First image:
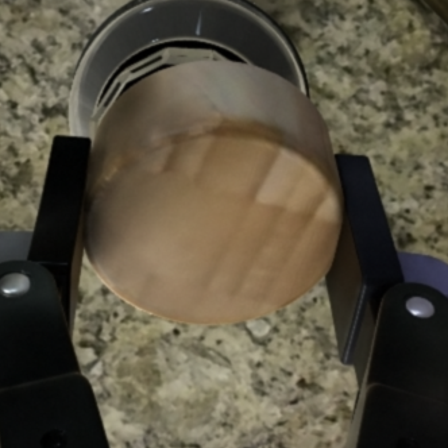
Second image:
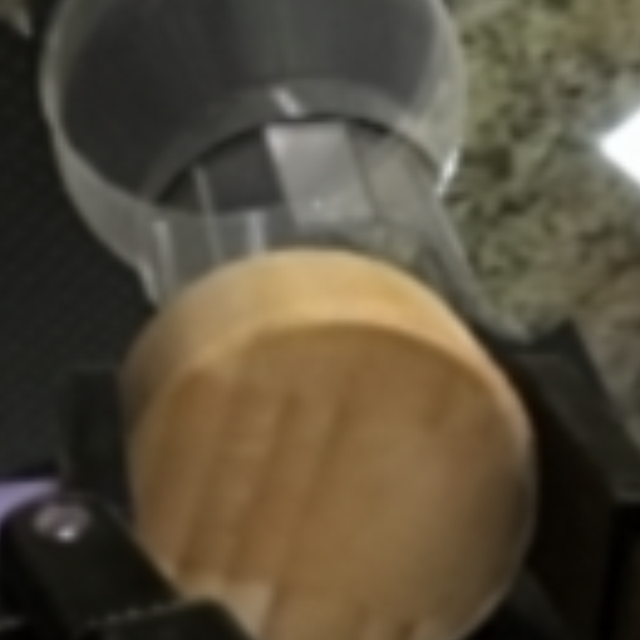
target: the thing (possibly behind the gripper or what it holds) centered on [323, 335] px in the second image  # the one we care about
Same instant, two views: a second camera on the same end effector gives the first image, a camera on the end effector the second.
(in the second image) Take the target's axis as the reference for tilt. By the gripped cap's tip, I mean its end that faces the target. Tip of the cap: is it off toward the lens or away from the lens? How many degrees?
Away from the lens, 25°
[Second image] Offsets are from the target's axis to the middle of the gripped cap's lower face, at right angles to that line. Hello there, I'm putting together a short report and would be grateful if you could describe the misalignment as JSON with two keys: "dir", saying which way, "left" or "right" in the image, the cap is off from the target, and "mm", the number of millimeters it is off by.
{"dir": "left", "mm": 6.8}
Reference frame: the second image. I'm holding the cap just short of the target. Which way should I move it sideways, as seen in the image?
Right.
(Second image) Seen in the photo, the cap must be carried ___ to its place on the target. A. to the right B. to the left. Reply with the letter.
A
